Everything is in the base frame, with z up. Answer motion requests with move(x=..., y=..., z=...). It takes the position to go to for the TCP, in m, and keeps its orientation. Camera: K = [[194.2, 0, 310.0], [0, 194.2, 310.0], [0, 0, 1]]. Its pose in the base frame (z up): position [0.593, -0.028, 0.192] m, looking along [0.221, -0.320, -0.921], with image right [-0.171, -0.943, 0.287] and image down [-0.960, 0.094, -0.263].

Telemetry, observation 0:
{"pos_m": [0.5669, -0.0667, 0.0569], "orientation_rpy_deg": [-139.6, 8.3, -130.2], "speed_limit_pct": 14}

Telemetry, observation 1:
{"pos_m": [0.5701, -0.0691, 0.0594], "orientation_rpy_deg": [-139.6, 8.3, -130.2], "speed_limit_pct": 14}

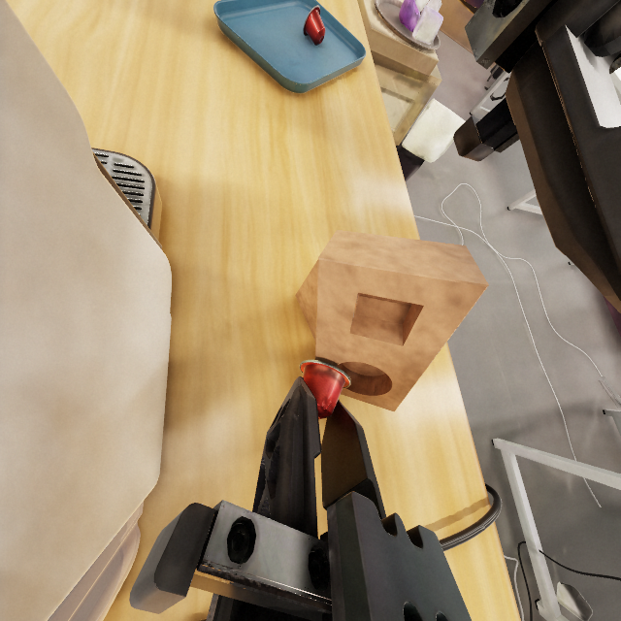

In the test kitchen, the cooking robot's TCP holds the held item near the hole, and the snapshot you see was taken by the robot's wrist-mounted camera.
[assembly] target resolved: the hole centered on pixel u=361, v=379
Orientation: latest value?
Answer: [-139.6, 8.3, -130.2]
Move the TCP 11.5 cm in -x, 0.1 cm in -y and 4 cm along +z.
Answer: move(x=0.4551, y=-0.0701, z=0.0994)
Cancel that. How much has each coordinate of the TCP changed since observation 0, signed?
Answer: [0.0032, -0.0024, 0.0025]
